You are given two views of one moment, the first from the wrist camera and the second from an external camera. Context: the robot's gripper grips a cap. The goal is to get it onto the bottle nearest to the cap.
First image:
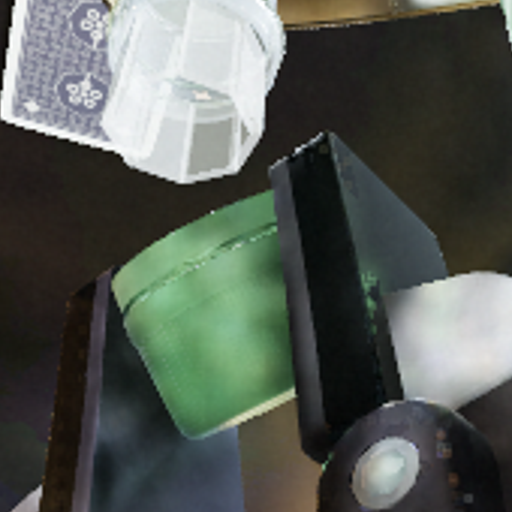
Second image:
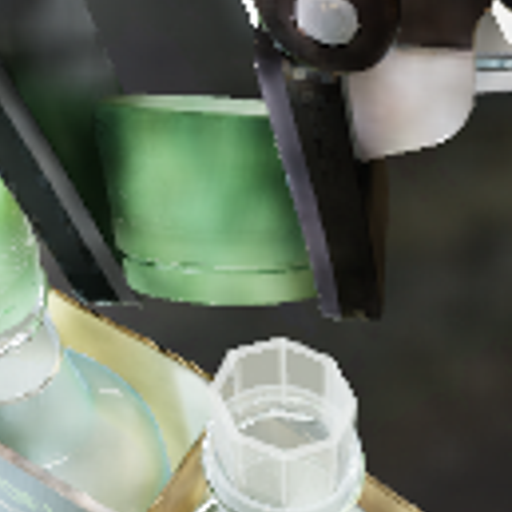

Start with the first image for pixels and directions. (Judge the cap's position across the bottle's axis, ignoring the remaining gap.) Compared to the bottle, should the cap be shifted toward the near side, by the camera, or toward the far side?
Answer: Toward the far side, 2.7 mm.
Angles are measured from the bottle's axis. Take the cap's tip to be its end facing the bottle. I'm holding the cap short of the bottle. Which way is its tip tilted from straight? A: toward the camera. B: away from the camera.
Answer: A
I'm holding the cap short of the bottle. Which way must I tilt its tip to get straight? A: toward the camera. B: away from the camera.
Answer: B
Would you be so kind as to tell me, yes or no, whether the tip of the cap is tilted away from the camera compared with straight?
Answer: No
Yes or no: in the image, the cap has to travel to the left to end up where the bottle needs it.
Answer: Yes
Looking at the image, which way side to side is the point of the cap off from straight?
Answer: Left
